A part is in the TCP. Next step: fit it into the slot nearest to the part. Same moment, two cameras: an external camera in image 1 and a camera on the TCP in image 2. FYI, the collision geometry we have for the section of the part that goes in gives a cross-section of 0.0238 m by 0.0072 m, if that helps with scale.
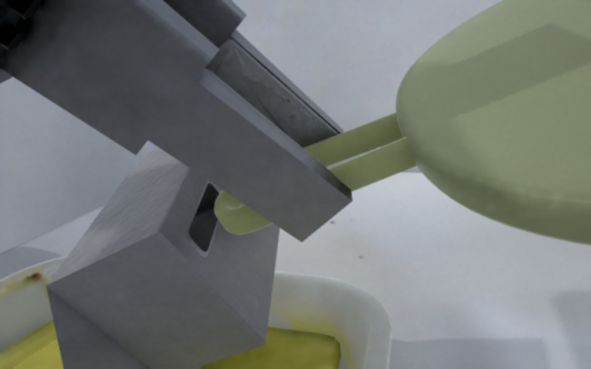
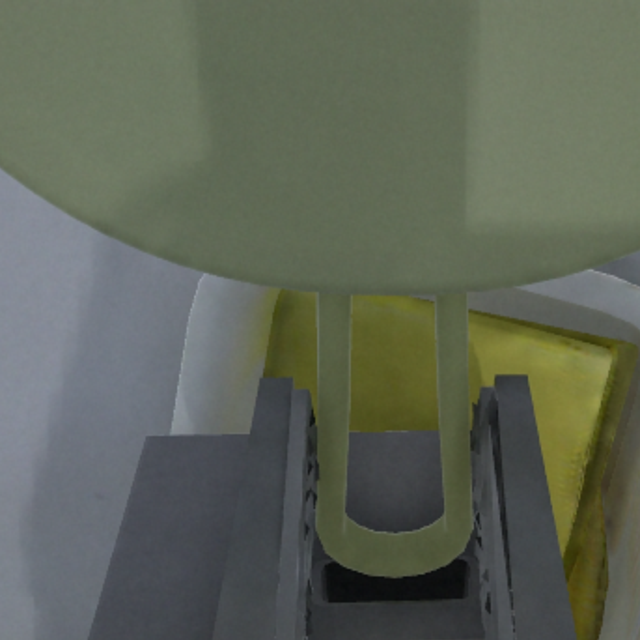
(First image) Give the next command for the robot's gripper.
Swing the part's tail end 3.3° toward the top of the picture and 2.4° nearer to the camera, pivoting on its leading end. Then push it straight in.
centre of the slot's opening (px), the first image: (207, 215)
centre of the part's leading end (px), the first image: (219, 210)
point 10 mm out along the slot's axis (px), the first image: (237, 201)
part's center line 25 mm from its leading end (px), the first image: (301, 177)
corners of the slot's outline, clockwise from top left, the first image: (209, 180), (224, 199), (206, 254), (187, 234)
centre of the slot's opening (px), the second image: (396, 580)
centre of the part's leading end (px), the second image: (395, 564)
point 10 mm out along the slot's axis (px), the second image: (396, 541)
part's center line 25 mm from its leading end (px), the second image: (393, 446)
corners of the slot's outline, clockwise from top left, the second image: (321, 562), (469, 558), (473, 598), (319, 603)
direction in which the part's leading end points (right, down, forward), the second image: [-0.02, 0.82, 0.57]
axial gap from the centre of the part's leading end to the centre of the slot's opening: 3.9 mm
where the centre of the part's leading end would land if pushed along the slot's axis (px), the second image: (395, 578)
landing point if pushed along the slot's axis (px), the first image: (208, 215)
